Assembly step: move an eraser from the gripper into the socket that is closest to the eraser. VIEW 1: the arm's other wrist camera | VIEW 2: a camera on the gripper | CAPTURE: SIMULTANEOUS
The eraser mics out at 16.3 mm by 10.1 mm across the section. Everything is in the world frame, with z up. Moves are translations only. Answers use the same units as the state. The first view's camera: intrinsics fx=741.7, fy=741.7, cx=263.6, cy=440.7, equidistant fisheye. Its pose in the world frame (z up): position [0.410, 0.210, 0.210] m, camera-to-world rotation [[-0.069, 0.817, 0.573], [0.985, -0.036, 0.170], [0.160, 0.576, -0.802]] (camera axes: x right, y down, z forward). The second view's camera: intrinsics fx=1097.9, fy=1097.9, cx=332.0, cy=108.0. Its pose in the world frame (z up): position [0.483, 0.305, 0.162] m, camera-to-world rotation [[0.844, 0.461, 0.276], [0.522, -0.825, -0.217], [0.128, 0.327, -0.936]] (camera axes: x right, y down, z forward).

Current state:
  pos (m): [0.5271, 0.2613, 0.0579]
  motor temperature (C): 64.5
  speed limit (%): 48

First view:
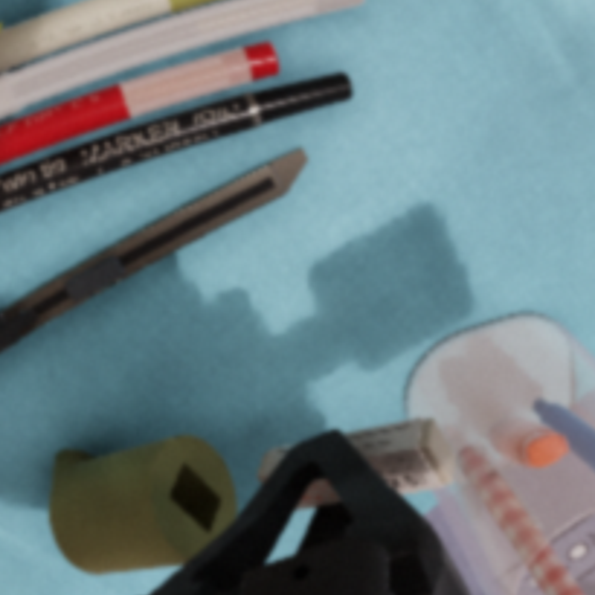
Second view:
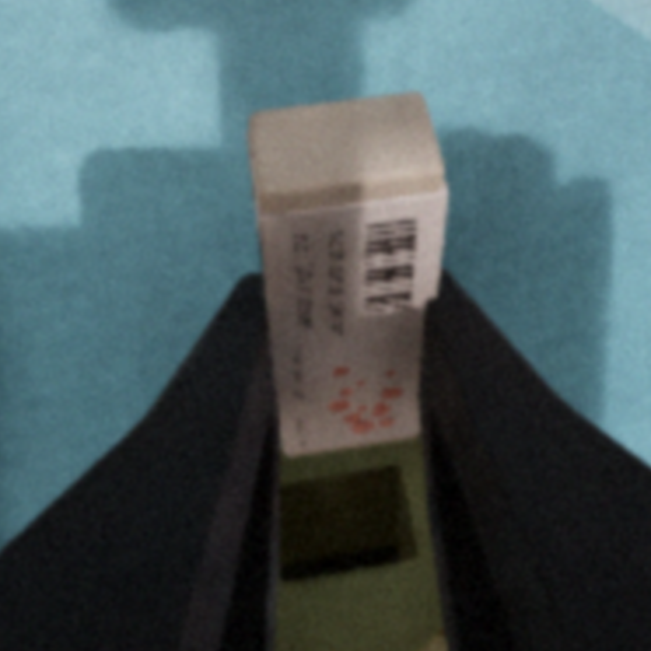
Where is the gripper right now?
[0.5271, 0.2613, 0.0579]
